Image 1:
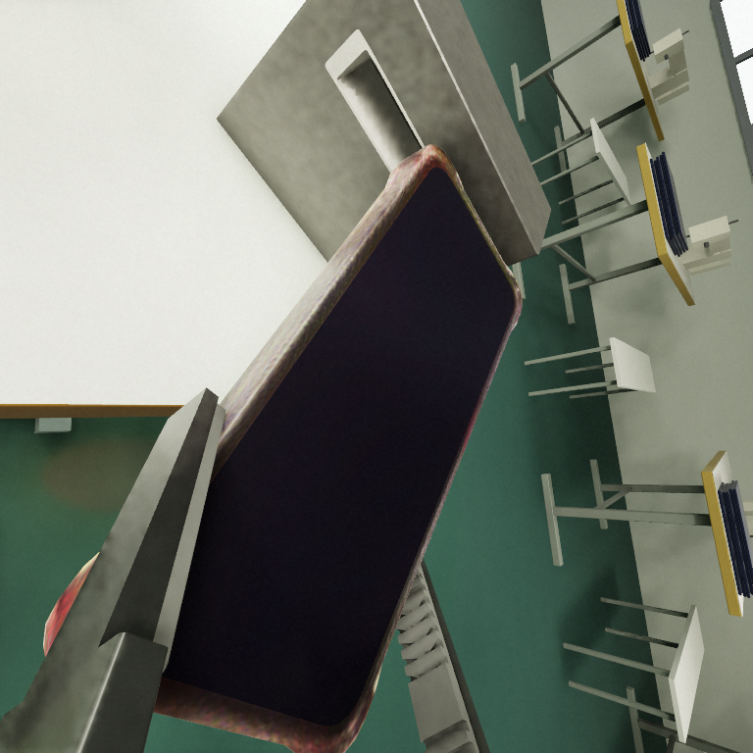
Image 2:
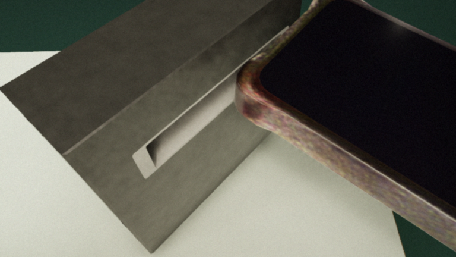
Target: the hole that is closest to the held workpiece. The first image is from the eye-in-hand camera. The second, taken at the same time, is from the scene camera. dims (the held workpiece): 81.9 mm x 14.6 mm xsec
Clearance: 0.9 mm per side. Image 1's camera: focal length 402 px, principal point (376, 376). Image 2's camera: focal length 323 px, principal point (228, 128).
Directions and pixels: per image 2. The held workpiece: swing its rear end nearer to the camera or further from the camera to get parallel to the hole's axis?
nearer
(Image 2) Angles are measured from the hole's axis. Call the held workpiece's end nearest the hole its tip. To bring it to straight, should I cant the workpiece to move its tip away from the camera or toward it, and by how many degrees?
Tip away from the camera, 8.4°
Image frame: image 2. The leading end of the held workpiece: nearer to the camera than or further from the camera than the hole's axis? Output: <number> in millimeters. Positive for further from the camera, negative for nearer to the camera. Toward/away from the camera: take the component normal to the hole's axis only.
11.9
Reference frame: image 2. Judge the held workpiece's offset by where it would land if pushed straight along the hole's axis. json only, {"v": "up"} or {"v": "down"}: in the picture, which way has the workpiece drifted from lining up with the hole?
{"v": "up"}
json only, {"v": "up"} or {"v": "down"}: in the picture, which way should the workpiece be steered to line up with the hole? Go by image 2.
{"v": "down"}
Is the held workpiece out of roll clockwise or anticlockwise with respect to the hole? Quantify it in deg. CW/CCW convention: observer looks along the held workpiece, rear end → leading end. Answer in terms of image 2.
clockwise, 1.3 degrees
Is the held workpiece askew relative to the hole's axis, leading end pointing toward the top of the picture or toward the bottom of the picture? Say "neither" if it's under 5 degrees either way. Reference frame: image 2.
neither
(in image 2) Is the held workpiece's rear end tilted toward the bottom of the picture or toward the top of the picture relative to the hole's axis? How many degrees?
down, 1.8 degrees
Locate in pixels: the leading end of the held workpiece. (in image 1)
(472, 230)
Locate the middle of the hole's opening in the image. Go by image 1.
(411, 168)
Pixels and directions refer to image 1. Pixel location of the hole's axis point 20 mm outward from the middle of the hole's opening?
(394, 188)
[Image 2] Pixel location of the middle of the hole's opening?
(223, 95)
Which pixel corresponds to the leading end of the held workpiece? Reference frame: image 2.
(280, 38)
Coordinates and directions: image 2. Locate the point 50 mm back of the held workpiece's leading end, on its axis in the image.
(384, 95)
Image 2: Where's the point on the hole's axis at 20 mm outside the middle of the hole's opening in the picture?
(258, 118)
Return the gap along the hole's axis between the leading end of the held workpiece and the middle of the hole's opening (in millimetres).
5.3 mm
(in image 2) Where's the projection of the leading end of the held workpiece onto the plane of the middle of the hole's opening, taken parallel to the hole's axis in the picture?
(271, 33)
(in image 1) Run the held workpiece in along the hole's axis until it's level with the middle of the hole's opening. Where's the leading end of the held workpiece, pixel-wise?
(475, 224)
